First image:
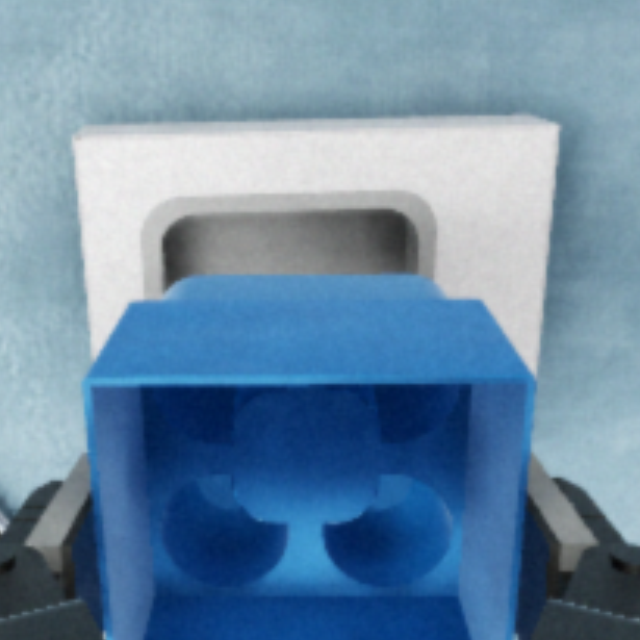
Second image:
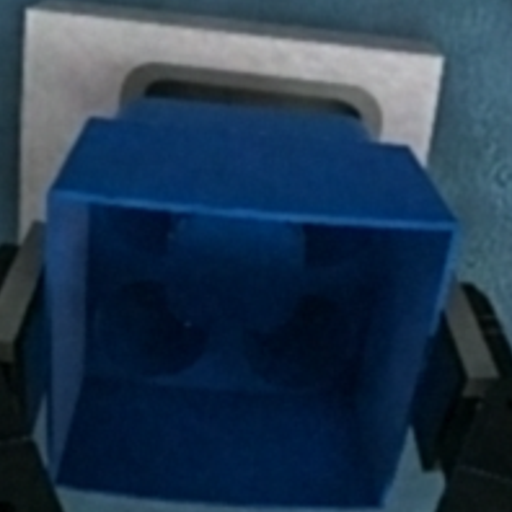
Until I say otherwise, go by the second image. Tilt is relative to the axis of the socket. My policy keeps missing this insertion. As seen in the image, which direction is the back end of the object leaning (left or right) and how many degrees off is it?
Right, 6 degrees
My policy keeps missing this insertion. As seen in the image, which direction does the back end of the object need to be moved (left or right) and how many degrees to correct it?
Left, 6 degrees
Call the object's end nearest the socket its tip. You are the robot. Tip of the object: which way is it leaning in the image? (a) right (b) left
b
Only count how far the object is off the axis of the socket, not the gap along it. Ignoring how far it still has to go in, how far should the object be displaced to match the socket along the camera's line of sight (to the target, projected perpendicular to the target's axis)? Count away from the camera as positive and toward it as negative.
+5.3 mm
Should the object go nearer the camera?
No
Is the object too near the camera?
Yes
